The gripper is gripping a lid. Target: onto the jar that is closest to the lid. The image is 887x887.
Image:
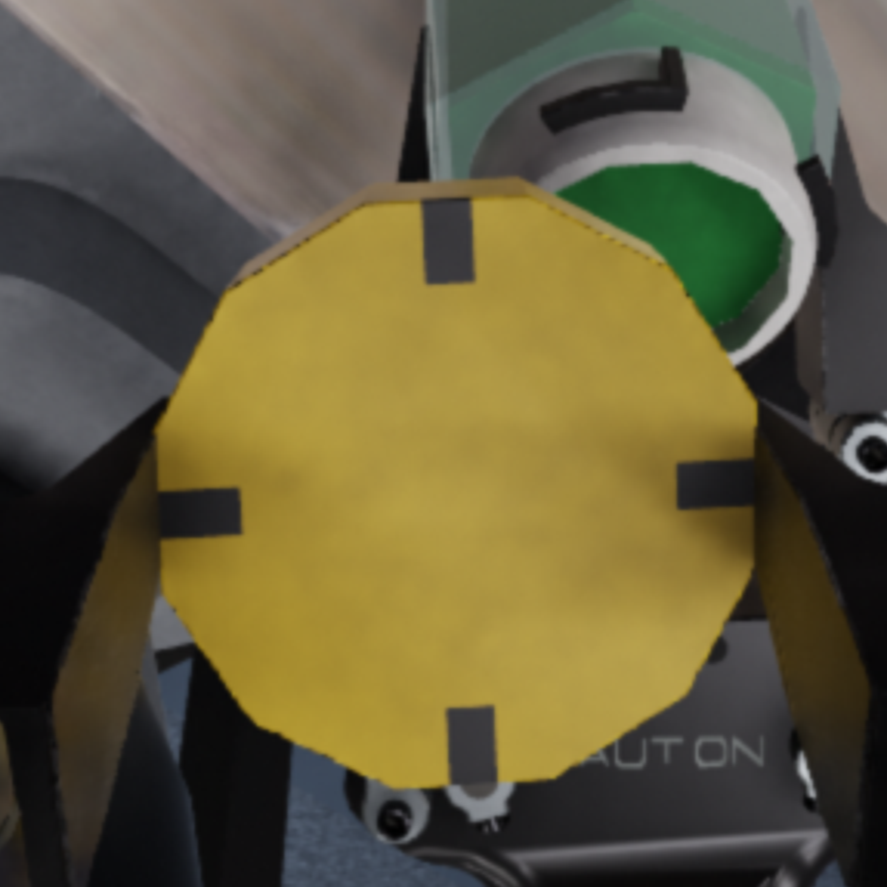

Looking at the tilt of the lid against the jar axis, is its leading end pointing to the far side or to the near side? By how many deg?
33° to the far side
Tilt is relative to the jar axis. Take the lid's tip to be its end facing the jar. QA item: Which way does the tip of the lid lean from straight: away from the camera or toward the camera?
The tip leans 33° away from the camera.
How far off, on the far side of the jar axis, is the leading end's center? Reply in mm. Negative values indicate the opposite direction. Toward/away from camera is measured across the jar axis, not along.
-6.7
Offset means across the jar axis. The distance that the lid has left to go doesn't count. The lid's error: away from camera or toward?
Toward the camera.
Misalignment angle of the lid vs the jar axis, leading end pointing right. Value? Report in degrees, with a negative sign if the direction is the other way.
-3
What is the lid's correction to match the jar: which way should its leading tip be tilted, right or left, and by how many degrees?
Right, 3 degrees
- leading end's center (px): [457, 450]
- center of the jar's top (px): [645, 277]
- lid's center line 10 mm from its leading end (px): [459, 475]
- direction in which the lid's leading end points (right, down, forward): [-0.05, -0.11, 0.99]
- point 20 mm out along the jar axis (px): [663, 388]
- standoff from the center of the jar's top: 33.0 mm
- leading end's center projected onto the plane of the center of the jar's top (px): [454, 255]
